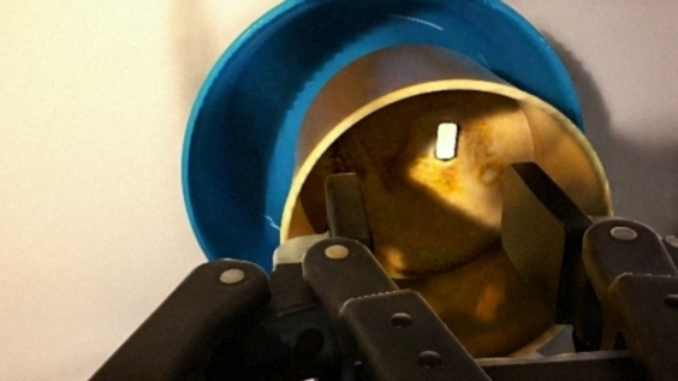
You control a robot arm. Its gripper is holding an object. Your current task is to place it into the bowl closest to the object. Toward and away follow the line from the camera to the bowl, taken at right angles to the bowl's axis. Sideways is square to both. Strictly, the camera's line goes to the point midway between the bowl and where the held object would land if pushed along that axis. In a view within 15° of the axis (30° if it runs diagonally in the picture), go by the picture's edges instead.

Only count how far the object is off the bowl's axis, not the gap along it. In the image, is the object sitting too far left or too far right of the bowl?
Right

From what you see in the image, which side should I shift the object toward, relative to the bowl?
The left

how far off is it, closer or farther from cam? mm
closer, 6 mm

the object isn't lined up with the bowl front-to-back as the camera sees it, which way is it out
forward, toward the camera

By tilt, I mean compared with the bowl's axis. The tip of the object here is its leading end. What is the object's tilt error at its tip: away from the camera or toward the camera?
The tip is off by 2° away from the camera.

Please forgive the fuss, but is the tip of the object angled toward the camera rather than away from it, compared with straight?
No

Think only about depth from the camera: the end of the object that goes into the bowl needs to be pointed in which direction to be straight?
Toward the camera
